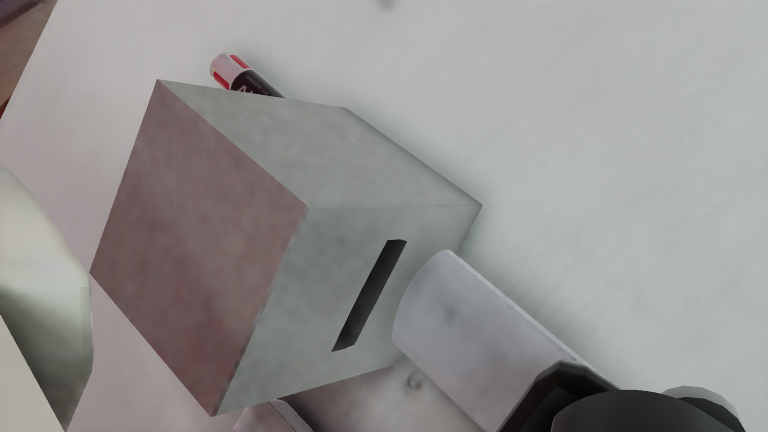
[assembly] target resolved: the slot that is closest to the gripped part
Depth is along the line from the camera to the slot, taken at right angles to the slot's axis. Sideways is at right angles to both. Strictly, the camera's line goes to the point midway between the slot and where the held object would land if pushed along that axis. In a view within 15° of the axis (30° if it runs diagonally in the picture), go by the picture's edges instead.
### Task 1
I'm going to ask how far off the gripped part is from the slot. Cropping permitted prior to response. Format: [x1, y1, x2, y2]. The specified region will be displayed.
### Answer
[200, 62, 570, 432]
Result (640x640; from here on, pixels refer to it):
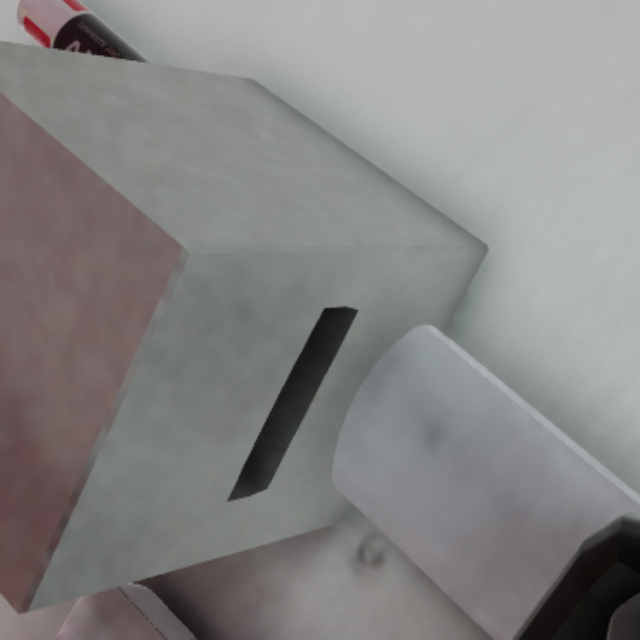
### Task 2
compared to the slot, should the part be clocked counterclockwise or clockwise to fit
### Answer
clockwise
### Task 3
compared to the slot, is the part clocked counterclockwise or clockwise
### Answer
counterclockwise
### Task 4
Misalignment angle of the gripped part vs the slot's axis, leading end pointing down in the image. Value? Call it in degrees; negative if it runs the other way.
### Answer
-1
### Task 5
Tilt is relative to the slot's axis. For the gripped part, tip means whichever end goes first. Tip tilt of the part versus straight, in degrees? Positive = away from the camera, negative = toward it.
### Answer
-3°
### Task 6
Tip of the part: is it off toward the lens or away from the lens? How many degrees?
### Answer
Toward the lens, 3°
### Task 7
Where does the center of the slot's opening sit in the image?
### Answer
(292, 405)
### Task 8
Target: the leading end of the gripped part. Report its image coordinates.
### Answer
(362, 390)
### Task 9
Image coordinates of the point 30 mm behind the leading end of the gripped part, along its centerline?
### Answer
(548, 552)
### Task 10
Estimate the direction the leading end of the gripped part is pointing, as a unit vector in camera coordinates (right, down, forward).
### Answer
[-0.68, -0.57, 0.46]
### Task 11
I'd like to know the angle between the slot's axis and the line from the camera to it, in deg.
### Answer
63°
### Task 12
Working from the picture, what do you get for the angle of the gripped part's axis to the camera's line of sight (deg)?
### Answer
68°
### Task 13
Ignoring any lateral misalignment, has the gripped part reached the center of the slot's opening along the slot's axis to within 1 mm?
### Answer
No
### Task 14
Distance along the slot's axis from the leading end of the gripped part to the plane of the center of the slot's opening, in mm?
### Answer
6.4 mm
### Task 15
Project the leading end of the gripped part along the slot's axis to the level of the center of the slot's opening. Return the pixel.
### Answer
(327, 360)
